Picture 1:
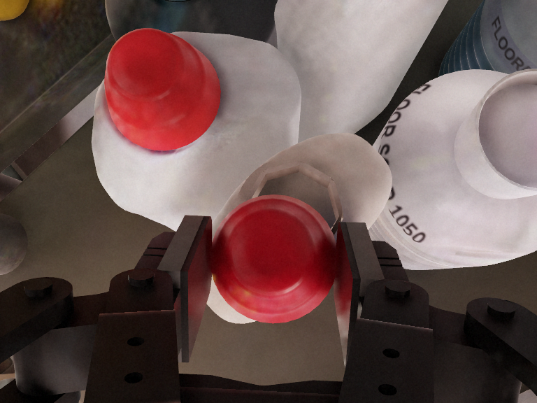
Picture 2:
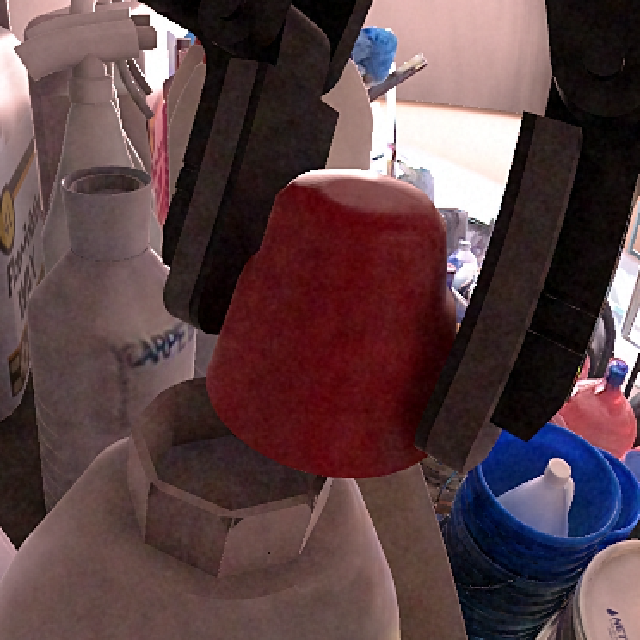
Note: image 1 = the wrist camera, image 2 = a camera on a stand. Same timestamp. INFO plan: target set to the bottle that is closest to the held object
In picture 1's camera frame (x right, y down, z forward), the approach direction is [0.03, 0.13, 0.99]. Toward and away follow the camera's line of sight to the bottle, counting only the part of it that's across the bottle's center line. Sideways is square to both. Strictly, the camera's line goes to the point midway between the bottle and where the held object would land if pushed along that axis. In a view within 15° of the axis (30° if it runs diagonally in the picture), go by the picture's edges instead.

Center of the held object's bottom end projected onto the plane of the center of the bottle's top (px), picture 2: [325, 406]
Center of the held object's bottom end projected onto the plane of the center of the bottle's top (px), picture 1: [274, 258]
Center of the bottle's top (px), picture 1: [293, 210]
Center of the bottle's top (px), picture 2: [237, 436]
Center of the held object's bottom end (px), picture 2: [329, 390]
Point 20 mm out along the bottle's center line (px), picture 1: [293, 200]
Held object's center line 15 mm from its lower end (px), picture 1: [271, 255]
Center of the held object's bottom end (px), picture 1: [273, 258]
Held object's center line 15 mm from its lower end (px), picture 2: [348, 293]
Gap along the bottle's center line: 2.9 mm
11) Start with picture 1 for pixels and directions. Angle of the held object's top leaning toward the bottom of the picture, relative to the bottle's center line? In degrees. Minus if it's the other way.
-0.6
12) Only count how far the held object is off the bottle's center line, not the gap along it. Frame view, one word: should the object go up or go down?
up
